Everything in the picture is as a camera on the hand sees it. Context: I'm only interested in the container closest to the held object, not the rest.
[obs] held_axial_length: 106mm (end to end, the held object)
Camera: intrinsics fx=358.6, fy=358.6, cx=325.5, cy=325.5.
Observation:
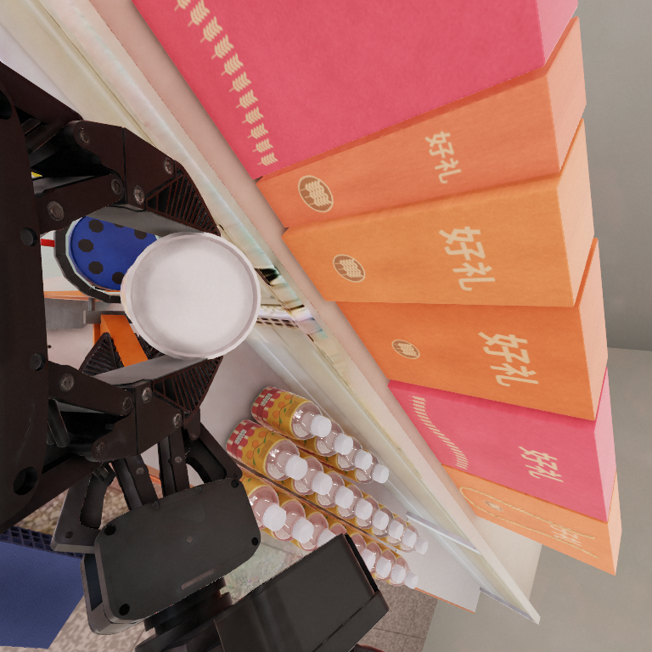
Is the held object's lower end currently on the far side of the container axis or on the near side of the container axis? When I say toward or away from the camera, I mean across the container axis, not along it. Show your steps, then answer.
Leading end at (168, 295), container at (120, 250)
Gap along the axis ≈ 31.0 mm
Pushed straight in, it lands at (152, 294)
Its miss has a component of 22.9 px to the far side
Scale that way ≈ 1.39 px/mm
Offset = 22.9 / 1.39 = 16.5 mm
=> Far side
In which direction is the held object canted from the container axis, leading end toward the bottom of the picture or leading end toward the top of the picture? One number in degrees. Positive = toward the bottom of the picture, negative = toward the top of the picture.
2
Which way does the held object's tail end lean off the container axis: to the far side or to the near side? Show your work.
If it were straight, the held object would be seen about 22° from end-on
It's seen about 7° from end-on
Its tail end leans 22 - 7 = 15° to the near side, so its leading end points to the far side
=> Near side
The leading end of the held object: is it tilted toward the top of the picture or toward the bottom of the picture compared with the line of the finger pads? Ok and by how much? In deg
0°
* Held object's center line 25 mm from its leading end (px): (173, 295)
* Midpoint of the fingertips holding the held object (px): (202, 296)
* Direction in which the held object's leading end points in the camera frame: [-0.51, -0.08, 0.85]
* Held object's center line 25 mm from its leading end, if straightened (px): (183, 295)
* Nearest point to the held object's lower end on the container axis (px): (134, 247)
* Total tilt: 14°
